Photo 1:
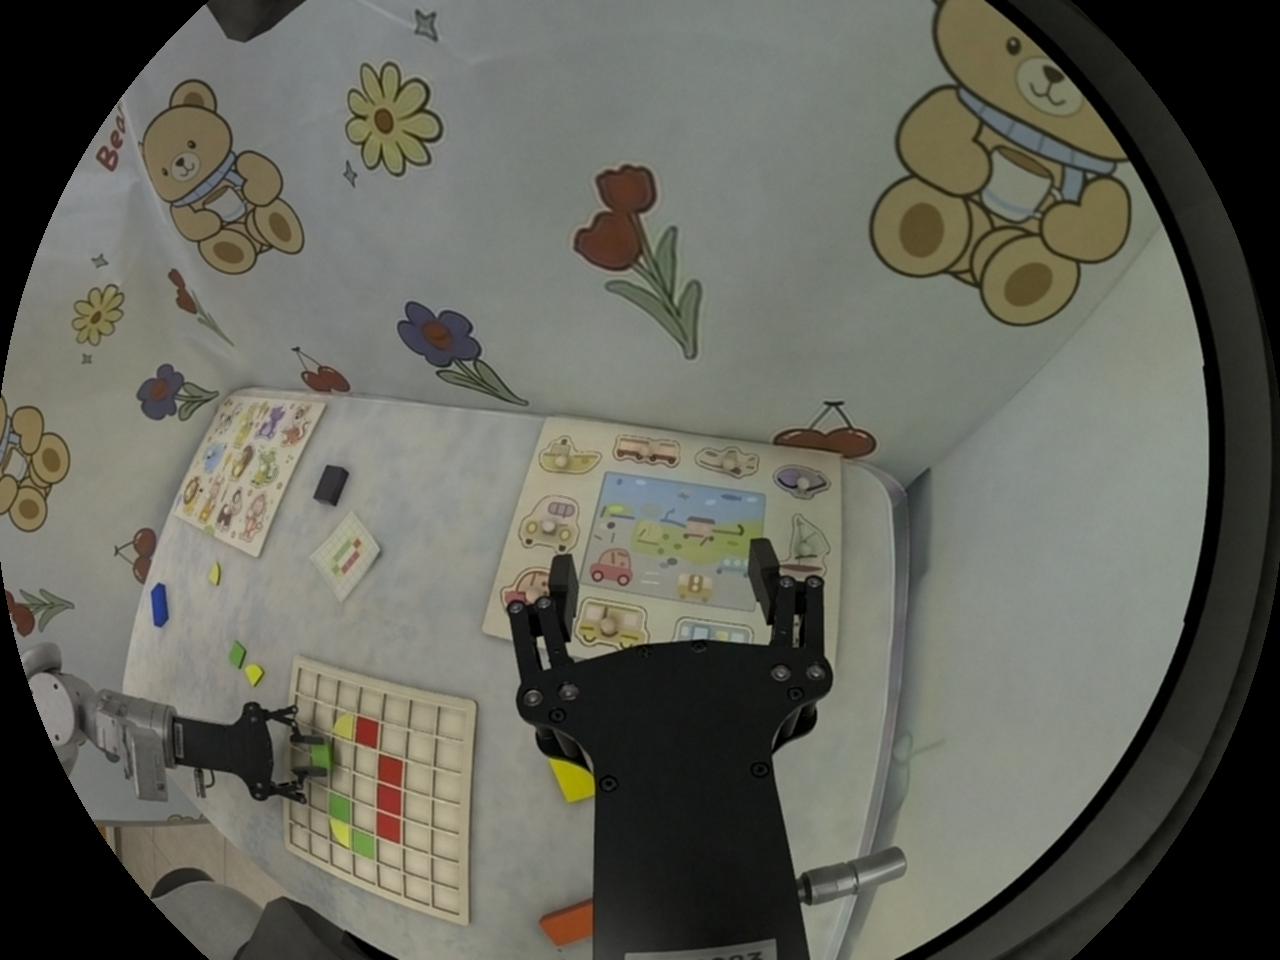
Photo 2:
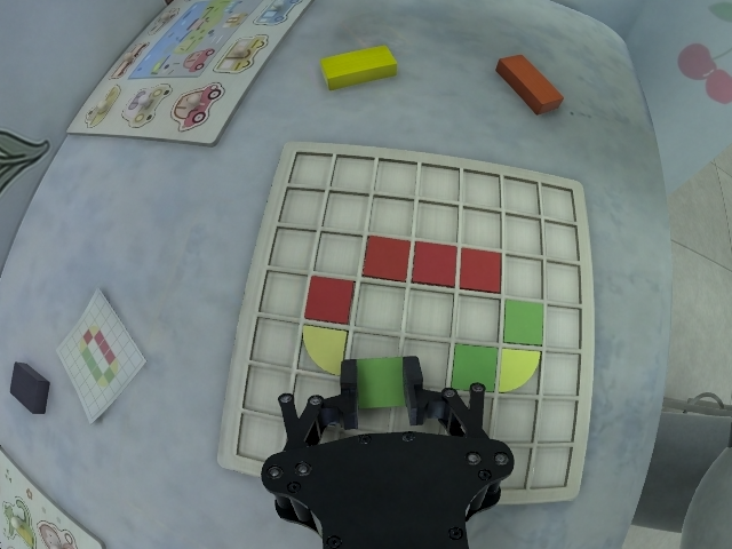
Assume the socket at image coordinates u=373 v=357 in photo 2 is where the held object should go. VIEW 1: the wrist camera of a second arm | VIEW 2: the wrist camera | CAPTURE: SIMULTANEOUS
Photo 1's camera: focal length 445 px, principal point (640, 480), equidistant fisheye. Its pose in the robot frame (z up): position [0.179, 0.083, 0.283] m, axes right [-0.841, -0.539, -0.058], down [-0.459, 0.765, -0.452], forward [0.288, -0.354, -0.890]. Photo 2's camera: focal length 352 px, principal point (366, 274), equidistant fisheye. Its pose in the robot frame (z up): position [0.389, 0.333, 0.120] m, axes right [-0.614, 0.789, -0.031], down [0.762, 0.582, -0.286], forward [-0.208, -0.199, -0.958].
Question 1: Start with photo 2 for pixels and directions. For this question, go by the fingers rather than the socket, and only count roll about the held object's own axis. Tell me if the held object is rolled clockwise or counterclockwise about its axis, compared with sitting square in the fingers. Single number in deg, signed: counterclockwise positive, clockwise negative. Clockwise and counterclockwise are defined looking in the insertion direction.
0

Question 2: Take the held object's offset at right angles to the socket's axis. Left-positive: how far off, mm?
-3 mm

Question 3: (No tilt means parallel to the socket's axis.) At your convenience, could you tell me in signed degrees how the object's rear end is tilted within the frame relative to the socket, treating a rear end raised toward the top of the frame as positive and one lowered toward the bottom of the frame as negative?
-5°

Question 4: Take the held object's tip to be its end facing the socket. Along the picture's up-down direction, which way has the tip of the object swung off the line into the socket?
Upward

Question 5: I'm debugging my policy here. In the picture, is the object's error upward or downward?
Downward

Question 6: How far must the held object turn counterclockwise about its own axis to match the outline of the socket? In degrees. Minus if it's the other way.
-11

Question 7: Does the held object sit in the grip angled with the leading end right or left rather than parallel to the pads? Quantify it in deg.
Hard to tell from this view: probably between 29 deg left and 9 deg right. A closer look or another angle would help.
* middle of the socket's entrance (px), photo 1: (341, 753)
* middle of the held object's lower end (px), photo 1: (322, 754)
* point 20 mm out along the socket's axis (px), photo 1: (328, 754)
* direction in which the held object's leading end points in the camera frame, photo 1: [0.15, 0.42, 0.90]
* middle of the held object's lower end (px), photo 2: (380, 382)
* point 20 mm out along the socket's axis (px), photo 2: (373, 355)
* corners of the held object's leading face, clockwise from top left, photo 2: (354, 359), (403, 356), (405, 404), (356, 407)
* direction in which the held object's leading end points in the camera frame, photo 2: [0.01, 0.20, 0.98]
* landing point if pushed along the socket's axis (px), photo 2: (380, 381)
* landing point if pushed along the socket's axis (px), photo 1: (331, 754)

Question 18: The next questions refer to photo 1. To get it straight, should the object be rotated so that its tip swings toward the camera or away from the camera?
Away from the camera
